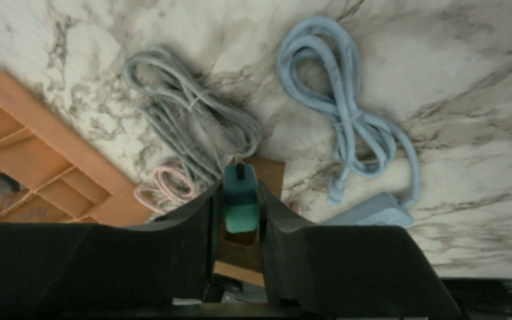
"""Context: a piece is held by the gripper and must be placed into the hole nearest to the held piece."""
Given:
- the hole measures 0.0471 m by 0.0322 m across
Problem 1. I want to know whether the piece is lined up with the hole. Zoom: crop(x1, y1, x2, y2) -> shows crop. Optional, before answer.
crop(180, 110, 310, 240)
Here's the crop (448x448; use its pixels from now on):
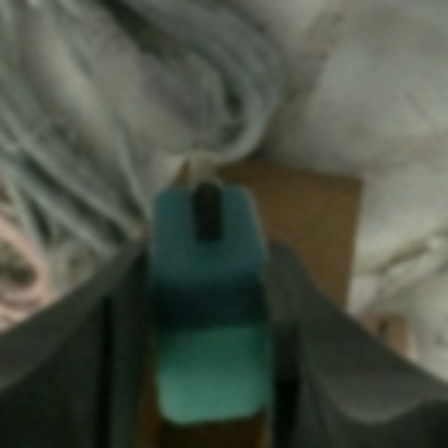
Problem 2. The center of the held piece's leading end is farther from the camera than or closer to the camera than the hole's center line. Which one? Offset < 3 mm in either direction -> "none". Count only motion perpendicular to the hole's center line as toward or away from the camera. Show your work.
Leading end at [208, 361], hole at [216, 376]
Gap along the axis ≈ 4.4 mm
Pushed straight in, it lands at [209, 370]
Its miss has a component of 5.4 px farther from the camera
Scale that way ≈ 3.15 px/mm
Offset = 5.4 / 3.15 = 1.7 mm
So: none
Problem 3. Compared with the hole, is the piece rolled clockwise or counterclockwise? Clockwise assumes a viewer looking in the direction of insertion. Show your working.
Across its leading end, its midline runs from [163, 366] to [253, 357]
Matched to the hole, that would run from [166, 353] to [252, 370]
So it's rolled about 21° counterclockwise
So: Counterclockwise
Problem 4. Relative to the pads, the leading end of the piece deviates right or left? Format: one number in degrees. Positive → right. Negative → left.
-1
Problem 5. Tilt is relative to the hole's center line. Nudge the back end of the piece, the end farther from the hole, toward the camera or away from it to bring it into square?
Toward the camera
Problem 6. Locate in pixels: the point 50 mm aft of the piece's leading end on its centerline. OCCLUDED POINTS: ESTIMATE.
[206, 209]
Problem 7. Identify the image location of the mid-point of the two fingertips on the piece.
[210, 236]
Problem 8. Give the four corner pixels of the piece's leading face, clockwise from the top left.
[162, 315], [244, 308], [265, 418], [163, 429]
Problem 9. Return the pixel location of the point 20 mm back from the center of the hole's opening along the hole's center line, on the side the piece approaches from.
[216, 331]
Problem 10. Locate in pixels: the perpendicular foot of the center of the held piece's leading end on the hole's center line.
[216, 366]
